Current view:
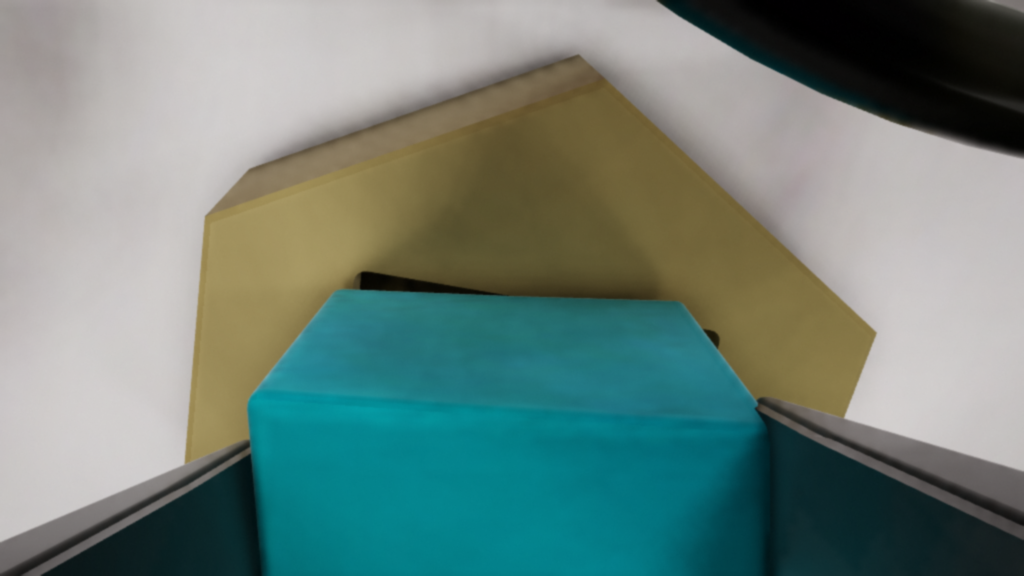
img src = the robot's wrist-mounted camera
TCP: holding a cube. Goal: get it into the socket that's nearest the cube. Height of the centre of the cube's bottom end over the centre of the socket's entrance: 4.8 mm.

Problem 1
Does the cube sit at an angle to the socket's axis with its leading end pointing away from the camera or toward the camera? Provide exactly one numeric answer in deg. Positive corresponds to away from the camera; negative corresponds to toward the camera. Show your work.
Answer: If it were straight, the cube would be seen about 32° from end-on
It's seen about 24° from end-on
Its tail end leans 32 - 24 = 8° toward the camera, so its leading end points away from the camera
Answer: 8

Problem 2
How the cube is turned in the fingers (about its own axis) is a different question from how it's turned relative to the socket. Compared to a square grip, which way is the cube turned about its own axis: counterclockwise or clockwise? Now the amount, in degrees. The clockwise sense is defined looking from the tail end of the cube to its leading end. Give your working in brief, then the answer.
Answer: Across its leading end, its midline runs from [332, 434] to [684, 445]
Square in the fingers, that would run from [334, 456] to [684, 423]
So it's rolled about 8° clockwise
Answer: clockwise, 8°

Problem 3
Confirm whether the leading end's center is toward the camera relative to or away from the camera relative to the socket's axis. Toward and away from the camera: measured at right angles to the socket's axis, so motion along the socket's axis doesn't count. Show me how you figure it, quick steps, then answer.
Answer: Leading end at [510, 440], socket at [517, 449]
Gap along the axis ≈ 4.8 mm
Pushed straight in, it lands at [508, 421]
Its miss has a component of 29.2 px toward the camera
Scale that way ≈ 6.38 px/mm
Offset = 29.2 / 6.38 = 4.6 mm
Answer: toward

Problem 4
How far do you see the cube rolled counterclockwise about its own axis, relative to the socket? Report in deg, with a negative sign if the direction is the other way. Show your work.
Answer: Across its leading end, its midline runs from [332, 434] to [684, 445]
Matched to the socket, that would run from [334, 410] to [679, 468]
So it's rolled about 8° counterclockwise
Answer: 8

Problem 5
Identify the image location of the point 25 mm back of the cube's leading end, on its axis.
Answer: [519, 542]

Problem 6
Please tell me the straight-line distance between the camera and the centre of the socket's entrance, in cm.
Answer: 12.1 cm

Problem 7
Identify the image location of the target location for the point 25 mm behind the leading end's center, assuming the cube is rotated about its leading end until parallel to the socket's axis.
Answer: [523, 568]

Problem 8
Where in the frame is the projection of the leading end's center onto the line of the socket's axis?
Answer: [519, 469]
